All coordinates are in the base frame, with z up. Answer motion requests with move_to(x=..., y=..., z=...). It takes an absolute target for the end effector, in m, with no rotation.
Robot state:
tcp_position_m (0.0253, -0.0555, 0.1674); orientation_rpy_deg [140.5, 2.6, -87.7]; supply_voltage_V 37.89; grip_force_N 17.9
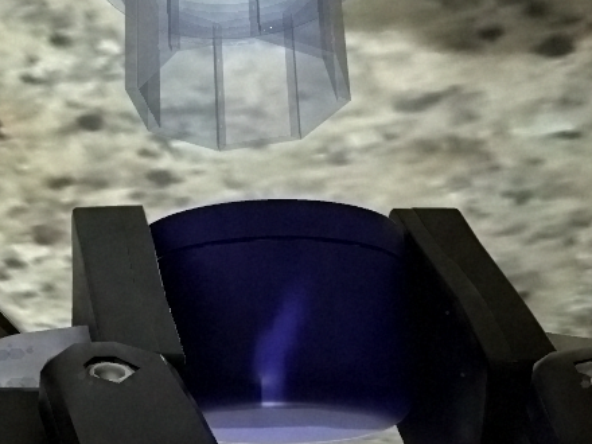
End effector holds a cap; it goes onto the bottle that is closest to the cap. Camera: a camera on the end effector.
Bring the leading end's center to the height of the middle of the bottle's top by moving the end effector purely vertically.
move_to(x=0.0253, y=-0.0555, z=0.1572)
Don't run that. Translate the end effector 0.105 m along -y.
move_to(x=0.0253, y=-0.1605, z=0.1674)
